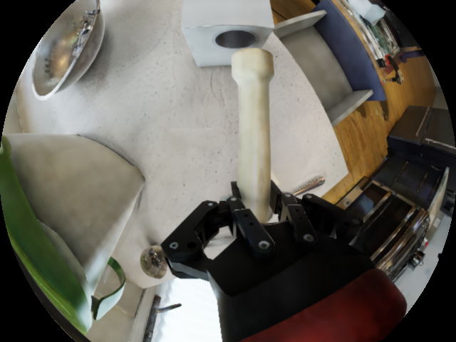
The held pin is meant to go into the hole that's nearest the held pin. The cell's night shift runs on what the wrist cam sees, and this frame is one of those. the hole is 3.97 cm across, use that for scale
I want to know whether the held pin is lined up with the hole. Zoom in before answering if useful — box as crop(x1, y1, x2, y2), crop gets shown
crop(120, 0, 330, 210)
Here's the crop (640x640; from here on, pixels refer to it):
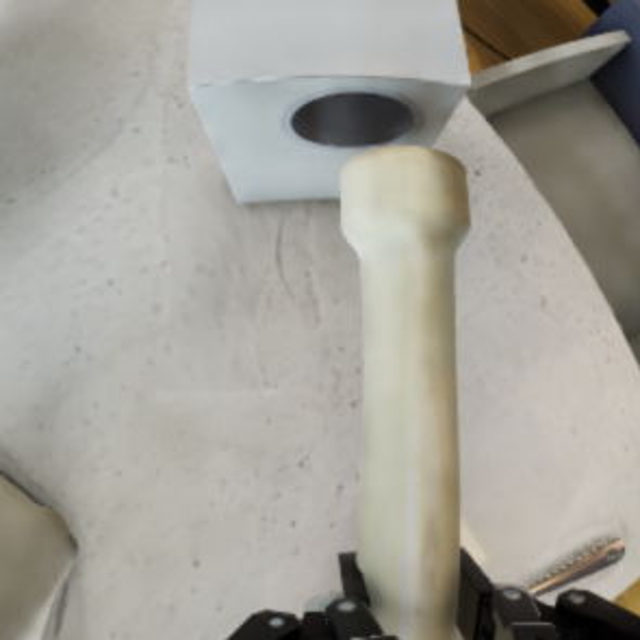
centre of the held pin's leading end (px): (403, 168)
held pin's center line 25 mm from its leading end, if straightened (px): (408, 240)
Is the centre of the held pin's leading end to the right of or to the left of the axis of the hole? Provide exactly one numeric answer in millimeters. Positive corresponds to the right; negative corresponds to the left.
14.7
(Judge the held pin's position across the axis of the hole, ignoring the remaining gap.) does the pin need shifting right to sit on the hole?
no
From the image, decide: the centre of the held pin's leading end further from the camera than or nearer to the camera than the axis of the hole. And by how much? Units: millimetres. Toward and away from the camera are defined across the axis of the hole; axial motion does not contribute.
2.7 mm nearer
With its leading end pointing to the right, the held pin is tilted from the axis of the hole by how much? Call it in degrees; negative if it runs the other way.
1
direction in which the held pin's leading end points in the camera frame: [-0.03, -0.95, -0.30]
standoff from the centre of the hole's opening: 19.8 mm
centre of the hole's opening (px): (352, 122)
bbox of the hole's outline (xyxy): [290, 92, 414, 146]
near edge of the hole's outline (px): (347, 92)
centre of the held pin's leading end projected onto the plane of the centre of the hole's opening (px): (399, 116)
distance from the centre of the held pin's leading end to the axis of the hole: 15.0 mm
